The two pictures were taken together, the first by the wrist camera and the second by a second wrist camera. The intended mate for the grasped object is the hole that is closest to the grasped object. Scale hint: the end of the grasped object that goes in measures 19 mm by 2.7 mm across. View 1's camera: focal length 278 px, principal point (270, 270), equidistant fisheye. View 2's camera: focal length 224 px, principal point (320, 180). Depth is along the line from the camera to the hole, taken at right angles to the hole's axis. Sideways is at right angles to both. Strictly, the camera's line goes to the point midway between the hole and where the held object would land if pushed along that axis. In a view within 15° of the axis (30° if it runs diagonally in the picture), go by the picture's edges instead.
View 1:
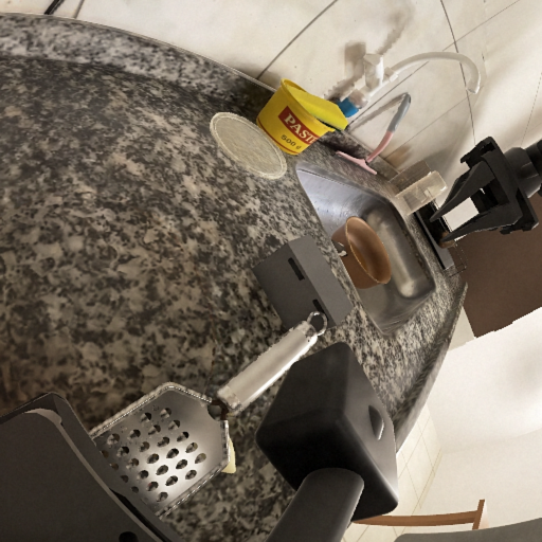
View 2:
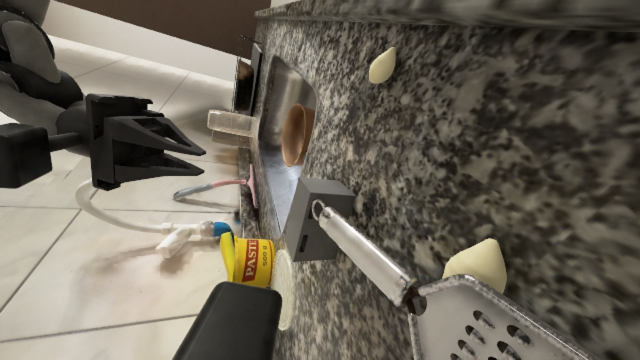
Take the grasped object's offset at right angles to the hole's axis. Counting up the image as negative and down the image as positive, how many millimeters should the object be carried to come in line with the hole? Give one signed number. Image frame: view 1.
-5.7 mm
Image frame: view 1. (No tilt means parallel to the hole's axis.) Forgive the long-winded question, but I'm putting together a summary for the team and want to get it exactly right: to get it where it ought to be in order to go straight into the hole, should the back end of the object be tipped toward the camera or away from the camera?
Toward
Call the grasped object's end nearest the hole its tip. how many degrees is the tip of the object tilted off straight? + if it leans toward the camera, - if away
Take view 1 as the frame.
+8°
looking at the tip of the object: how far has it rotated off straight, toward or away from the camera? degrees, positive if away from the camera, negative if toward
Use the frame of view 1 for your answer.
-8°
